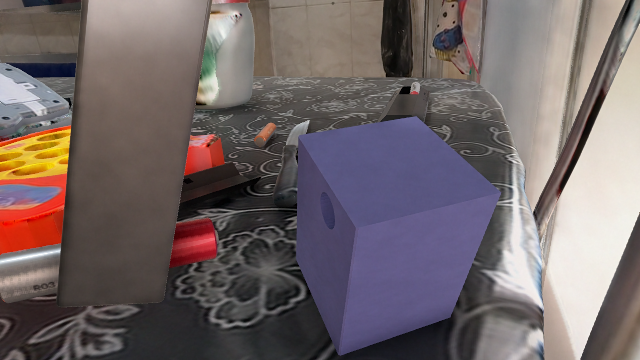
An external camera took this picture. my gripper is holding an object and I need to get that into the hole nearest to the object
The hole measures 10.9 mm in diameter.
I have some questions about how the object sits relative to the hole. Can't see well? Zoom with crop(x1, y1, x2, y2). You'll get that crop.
crop(150, 100, 410, 360)
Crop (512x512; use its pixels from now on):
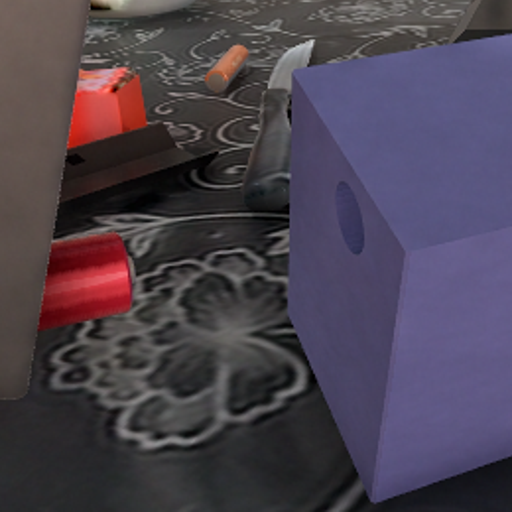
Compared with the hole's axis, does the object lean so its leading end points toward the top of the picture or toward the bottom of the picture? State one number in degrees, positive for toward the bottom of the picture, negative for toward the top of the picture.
1.7
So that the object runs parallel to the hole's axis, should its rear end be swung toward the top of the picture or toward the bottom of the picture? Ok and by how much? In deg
1.7° down
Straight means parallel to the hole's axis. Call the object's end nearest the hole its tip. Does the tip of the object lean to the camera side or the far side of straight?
It leans to the far side, by 6.0°.
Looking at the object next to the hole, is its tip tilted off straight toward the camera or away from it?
Its tip is tilted off away from the camera.
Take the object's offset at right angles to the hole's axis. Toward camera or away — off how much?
5 mm toward the camera.
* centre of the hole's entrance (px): [349, 218]
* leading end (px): [132, 269]
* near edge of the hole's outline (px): [361, 215]
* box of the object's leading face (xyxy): [123, 229, 142, 309]
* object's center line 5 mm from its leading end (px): [92, 277]
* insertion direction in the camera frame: [0.93, -0.19, 0.31]
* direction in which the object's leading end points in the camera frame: [0.90, -0.14, 0.41]
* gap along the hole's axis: 31 mm
